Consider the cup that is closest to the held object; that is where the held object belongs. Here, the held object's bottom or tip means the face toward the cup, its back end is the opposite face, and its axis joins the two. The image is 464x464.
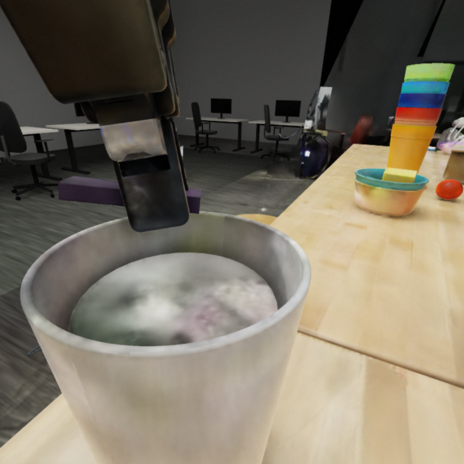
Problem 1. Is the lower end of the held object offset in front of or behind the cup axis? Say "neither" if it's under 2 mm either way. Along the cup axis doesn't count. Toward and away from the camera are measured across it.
Behind
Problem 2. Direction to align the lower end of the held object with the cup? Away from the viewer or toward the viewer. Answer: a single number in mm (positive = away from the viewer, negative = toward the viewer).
-20.1
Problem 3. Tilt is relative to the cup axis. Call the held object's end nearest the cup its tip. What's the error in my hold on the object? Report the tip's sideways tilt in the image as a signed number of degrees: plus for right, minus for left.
-6°
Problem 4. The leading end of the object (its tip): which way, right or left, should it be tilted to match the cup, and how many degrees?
Right, 6°
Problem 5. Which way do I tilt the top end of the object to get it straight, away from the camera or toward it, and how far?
Toward the camera, 3 degrees
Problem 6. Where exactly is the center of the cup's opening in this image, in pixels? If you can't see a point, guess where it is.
[177, 254]
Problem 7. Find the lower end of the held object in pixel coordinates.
[134, 203]
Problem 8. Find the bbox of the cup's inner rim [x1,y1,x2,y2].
[34, 212, 302, 349]
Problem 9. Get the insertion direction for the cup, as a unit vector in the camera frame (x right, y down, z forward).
[-0.03, 0.91, 0.41]
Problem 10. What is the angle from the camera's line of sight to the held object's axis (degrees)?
75°
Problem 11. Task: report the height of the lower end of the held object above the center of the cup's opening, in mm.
15.1 mm
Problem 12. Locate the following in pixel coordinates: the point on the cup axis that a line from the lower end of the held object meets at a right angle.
[175, 217]
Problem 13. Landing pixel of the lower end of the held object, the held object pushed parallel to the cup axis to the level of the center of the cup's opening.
[138, 236]
